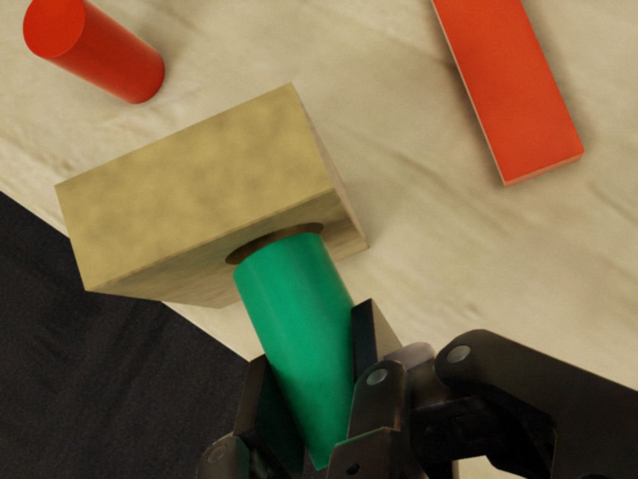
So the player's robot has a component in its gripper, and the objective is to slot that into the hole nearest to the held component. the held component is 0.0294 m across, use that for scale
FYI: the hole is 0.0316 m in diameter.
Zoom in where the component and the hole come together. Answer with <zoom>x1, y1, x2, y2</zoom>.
<zoom>100, 139, 440, 479</zoom>
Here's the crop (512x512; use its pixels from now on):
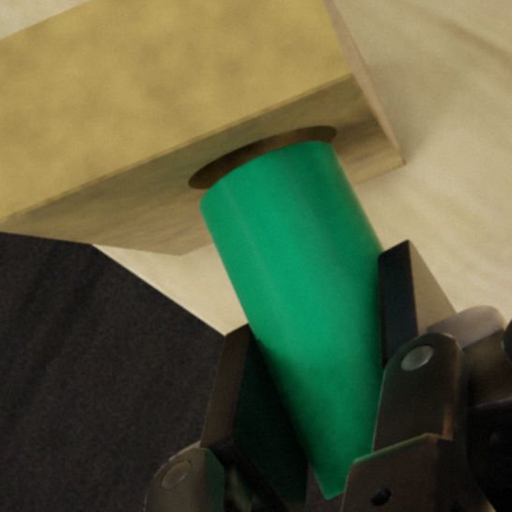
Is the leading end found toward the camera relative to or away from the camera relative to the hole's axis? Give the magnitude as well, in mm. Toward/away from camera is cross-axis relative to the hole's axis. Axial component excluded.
away, 0.2 mm
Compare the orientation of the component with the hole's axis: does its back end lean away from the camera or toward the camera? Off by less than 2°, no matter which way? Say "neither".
toward
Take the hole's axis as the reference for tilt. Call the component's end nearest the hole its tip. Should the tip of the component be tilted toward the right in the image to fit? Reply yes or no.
yes
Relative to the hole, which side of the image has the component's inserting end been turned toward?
Left
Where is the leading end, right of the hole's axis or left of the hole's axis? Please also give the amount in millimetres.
left, 0.7 mm
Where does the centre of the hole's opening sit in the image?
[263, 158]
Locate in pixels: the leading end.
[267, 178]
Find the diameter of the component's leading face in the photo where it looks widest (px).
148 px
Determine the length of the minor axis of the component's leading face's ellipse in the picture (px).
47 px
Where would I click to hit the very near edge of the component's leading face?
[257, 155]
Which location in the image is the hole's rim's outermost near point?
[257, 140]
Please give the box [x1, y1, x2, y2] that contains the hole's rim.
[188, 125, 336, 189]
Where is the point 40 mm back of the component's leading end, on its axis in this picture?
[353, 363]
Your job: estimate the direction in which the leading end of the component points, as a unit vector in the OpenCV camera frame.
[-0.42, -0.85, 0.32]
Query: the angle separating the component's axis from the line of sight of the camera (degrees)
71°
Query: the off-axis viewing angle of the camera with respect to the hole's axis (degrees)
77°
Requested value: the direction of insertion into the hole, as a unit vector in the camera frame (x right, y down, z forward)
[-0.35, -0.91, 0.20]
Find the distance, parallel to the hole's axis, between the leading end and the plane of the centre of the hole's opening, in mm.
4.1 mm
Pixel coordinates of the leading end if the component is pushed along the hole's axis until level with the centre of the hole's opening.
[260, 160]
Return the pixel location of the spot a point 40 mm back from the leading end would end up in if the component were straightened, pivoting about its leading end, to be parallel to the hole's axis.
[338, 371]
